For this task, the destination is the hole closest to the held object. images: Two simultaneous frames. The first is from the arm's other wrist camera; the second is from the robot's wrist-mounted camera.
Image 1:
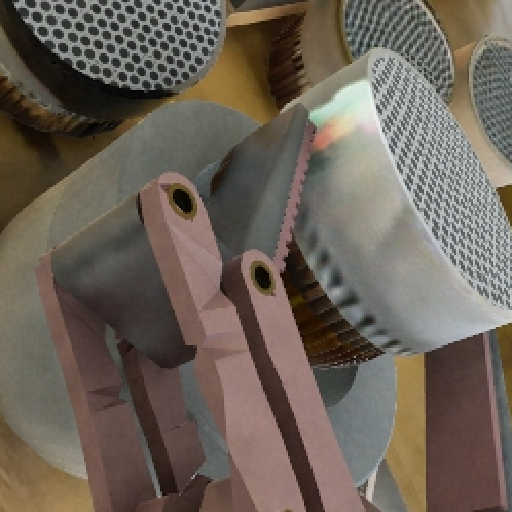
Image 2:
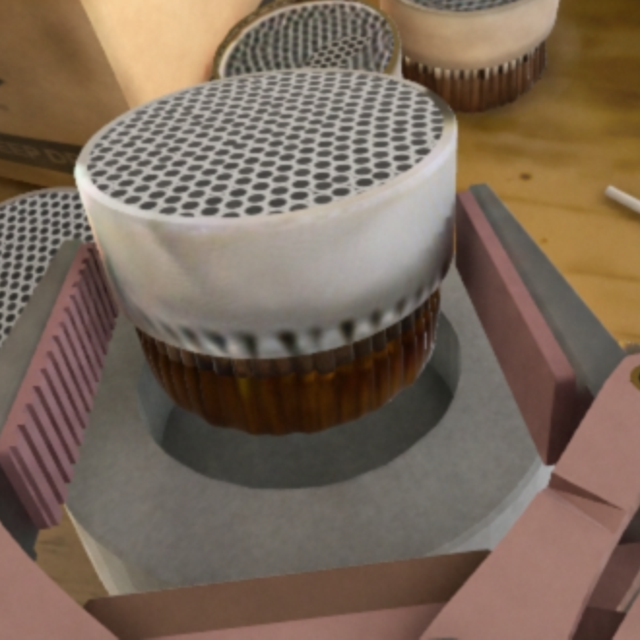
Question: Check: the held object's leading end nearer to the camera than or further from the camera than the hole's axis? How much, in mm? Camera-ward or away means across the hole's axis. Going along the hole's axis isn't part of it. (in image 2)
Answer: further, 8.3 mm

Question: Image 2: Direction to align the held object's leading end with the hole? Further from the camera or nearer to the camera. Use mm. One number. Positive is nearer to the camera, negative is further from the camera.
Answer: 8.3

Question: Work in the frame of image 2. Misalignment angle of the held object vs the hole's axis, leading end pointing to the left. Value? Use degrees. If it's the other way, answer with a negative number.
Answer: 1

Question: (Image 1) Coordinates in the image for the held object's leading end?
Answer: (290, 253)

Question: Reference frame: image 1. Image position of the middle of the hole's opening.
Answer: (282, 275)

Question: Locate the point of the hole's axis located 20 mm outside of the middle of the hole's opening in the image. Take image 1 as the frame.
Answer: (334, 249)

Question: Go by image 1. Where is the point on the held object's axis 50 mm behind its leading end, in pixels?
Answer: (429, 185)

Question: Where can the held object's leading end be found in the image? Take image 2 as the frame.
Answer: (292, 328)

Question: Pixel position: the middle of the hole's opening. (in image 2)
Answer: (297, 355)

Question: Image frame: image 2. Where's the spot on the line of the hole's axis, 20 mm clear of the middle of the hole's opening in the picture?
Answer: (287, 292)

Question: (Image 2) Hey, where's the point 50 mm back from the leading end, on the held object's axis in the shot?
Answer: (267, 155)

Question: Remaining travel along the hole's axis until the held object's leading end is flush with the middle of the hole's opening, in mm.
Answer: 2.5 mm

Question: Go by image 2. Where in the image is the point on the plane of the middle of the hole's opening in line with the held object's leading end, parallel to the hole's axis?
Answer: (293, 335)

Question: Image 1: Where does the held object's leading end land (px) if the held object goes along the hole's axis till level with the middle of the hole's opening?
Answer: (284, 256)

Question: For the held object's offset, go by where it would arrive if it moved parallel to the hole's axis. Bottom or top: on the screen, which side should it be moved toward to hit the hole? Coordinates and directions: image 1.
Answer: bottom

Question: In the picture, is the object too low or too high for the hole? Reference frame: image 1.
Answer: It's too high in the picture.
